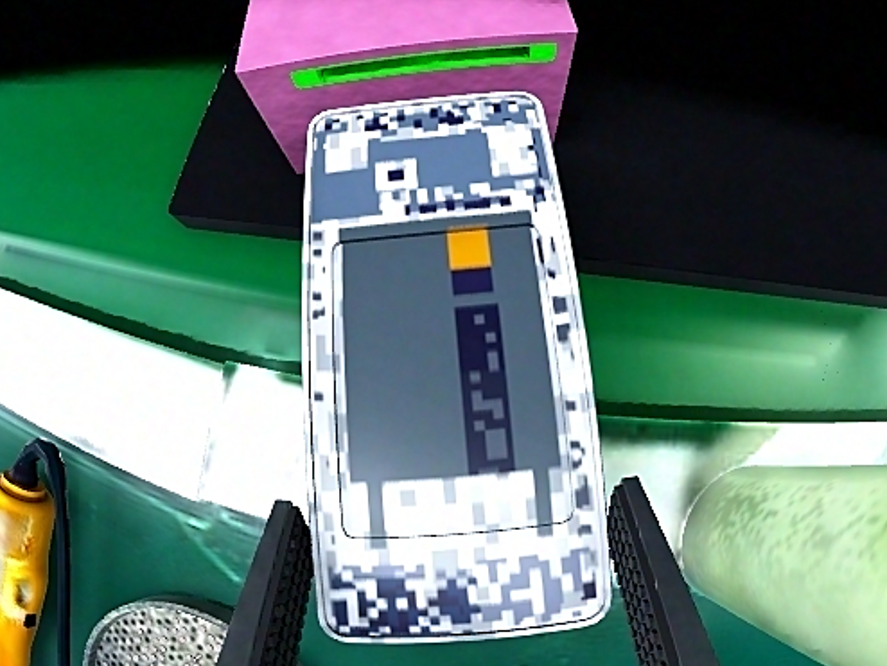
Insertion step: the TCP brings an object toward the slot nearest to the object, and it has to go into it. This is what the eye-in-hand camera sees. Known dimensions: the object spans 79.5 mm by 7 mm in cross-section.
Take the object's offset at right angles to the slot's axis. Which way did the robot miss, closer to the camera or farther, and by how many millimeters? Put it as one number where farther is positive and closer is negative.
-4 mm
